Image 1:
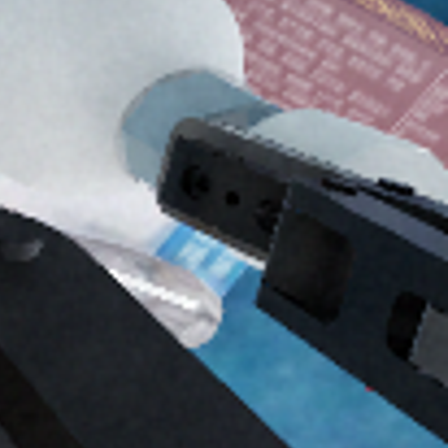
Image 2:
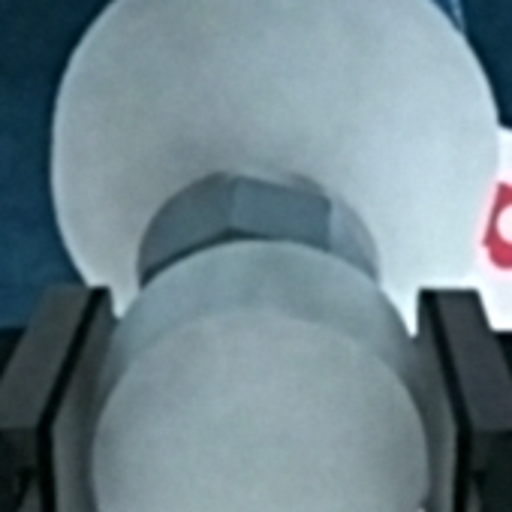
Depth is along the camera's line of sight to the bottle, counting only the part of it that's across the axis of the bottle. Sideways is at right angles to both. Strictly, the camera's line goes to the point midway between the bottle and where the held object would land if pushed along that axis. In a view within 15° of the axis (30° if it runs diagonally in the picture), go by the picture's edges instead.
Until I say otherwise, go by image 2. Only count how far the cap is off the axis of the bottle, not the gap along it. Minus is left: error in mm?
2.3 mm
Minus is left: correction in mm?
-2.3 mm
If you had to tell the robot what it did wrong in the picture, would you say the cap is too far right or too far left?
I'd say it's too far right.
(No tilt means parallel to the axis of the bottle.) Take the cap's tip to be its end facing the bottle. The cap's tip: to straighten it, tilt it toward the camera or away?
Toward, by 7°.
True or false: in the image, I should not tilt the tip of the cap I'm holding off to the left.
True
